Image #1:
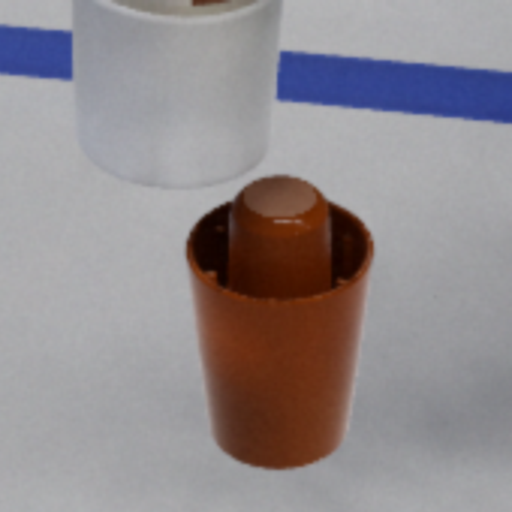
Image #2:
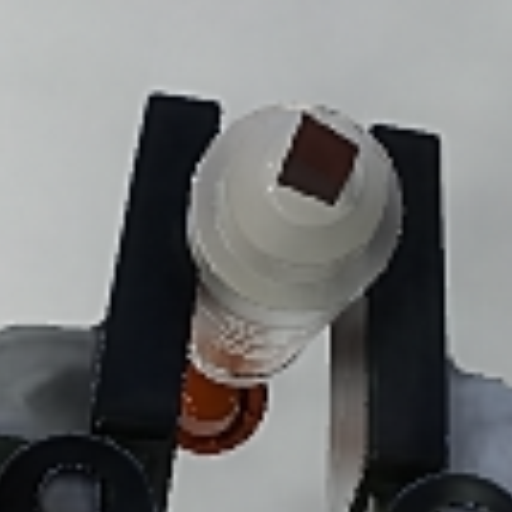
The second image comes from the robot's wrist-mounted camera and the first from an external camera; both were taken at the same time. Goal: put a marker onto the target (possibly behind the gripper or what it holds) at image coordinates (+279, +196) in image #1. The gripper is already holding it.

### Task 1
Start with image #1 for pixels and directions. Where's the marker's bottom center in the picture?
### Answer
(173, 134)

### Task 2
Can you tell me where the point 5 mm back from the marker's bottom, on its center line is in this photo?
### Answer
(174, 85)

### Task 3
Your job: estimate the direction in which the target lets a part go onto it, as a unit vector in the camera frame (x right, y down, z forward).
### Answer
[0.01, 0.68, 0.73]

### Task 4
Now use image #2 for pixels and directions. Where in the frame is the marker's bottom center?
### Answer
(240, 322)

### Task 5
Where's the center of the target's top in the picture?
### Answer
(209, 389)

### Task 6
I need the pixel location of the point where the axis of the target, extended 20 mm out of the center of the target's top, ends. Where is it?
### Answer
(216, 371)

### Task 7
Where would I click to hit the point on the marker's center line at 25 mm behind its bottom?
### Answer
(250, 302)

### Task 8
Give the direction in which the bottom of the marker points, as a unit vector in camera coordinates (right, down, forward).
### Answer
[-0.13, 0.29, 0.95]

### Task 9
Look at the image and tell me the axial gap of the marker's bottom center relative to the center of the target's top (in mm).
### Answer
6 mm

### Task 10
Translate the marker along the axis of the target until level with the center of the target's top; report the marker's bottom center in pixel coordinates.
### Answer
(237, 329)

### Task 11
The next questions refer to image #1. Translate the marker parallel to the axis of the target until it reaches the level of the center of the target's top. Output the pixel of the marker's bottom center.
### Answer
(176, 187)

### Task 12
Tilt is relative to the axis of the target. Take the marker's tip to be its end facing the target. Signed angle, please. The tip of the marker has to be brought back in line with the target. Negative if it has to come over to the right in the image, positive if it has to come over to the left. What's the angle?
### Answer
-4°

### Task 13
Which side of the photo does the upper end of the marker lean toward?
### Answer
The right.

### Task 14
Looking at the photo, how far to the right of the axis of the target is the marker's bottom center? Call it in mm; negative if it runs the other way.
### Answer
-10

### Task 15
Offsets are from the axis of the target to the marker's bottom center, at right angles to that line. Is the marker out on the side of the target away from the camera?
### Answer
Yes

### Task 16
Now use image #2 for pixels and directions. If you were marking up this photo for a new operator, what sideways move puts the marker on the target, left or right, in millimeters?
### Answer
Left, 4 mm
